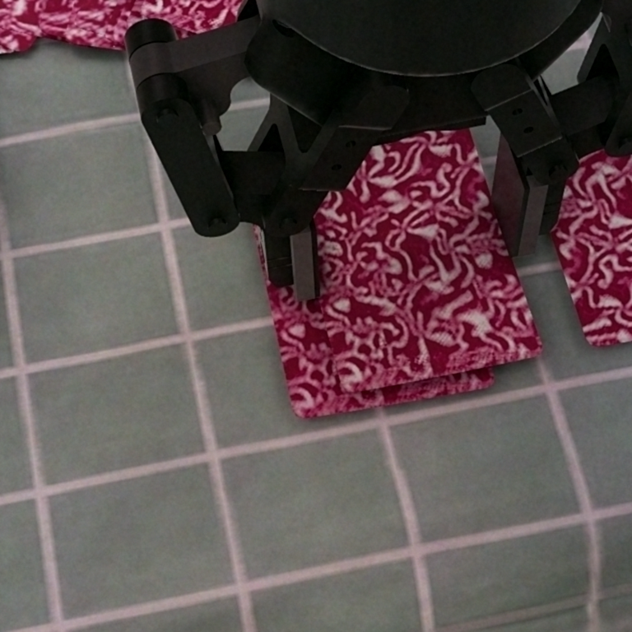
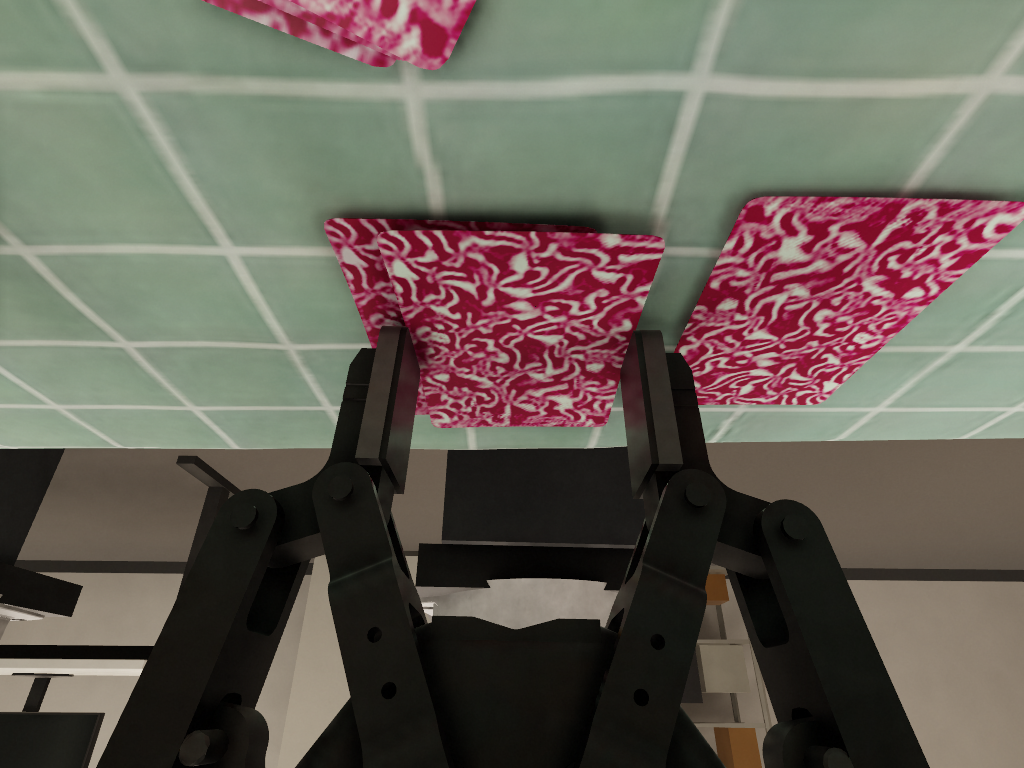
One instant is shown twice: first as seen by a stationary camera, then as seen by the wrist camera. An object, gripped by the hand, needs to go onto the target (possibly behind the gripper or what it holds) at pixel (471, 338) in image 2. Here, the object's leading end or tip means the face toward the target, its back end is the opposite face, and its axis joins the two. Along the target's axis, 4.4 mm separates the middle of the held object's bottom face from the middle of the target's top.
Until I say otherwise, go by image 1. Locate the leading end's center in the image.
(406, 248)
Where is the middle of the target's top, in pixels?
(363, 272)
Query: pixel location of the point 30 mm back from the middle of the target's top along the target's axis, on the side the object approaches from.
(366, 215)
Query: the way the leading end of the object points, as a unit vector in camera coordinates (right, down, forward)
[0.01, 0.49, 0.87]
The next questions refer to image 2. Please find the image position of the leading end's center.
(520, 346)
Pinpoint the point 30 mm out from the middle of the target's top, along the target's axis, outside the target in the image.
(466, 440)
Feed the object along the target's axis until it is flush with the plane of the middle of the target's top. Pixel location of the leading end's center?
(520, 332)
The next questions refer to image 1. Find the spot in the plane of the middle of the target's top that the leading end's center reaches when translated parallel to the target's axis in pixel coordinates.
(405, 256)
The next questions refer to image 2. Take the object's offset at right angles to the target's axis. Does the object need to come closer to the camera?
No.
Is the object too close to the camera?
Yes.
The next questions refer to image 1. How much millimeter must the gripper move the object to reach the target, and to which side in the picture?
11.7 mm to the left
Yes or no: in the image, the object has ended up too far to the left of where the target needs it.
No
